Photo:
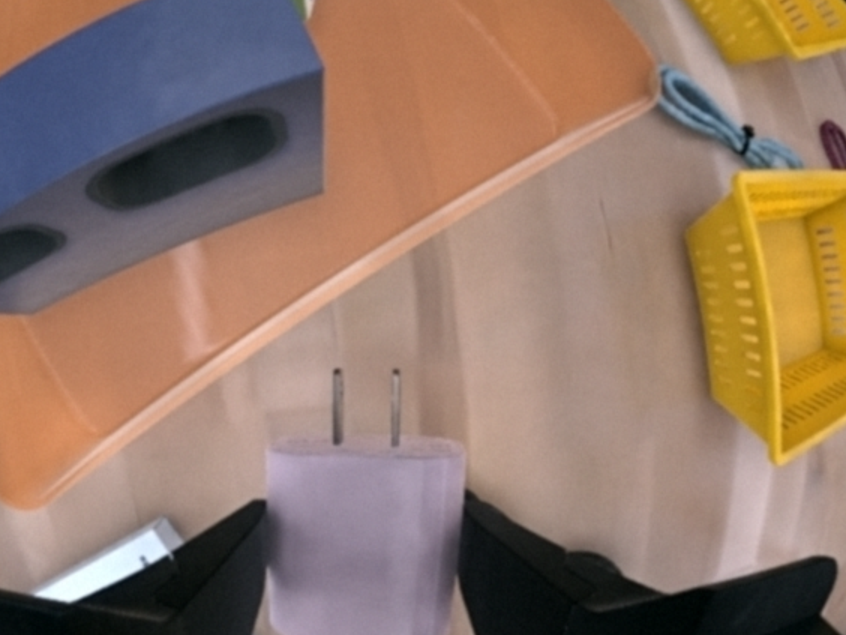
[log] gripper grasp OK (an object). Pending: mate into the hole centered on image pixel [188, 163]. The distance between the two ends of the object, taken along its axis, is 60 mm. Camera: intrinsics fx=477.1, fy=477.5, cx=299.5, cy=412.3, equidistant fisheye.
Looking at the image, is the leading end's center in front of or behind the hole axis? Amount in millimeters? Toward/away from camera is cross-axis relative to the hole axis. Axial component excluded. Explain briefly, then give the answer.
Leading end at [367, 368], hole at [188, 163]
Gap along the axis ≈ 61.0 mm
Pushed straight in, it lands at [277, 118]
Its miss has a component of 13.7 px toward the viewer
Scale that way ≈ 1.75 px/mm
Offset = 13.7 / 1.75 = 7.8 mm
Final answer: in front, 7.8 mm
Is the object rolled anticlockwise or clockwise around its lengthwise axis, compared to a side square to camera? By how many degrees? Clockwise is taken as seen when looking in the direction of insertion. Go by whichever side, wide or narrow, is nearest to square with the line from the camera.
anticlockwise, 6°
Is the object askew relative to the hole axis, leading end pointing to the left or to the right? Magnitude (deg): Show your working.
Leading end at [367, 368]
50 mm back along its center line: [362, 583]
If it were straight, that would be at [426, 566]
The difference has a component of 66.3 px to the left
At about 4.18 px/mm, that's 66.3 / 4.18 = 15.9 mm
Its tail end leans asin(15.9 / 50) = 19° that way, so its leading end points to the right
Final answer: right, 19°
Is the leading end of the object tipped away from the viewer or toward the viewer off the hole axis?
away
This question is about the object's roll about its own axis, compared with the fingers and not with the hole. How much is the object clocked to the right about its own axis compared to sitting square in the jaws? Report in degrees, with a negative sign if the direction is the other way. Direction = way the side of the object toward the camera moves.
-10
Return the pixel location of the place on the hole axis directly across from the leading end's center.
[268, 398]
